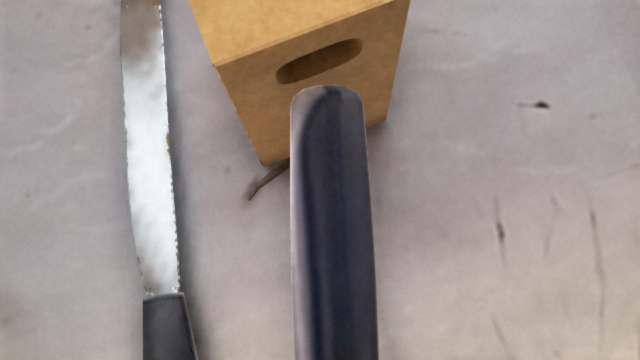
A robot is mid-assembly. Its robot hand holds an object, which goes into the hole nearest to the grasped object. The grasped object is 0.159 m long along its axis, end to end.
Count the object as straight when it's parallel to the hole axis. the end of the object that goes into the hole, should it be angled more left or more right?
left

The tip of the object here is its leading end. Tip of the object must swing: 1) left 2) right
1

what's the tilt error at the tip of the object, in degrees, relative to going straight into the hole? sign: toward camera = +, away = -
+8°

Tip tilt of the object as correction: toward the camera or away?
As correction, the tip should be tilted 8° away from the camera.

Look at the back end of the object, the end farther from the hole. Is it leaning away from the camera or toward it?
Away
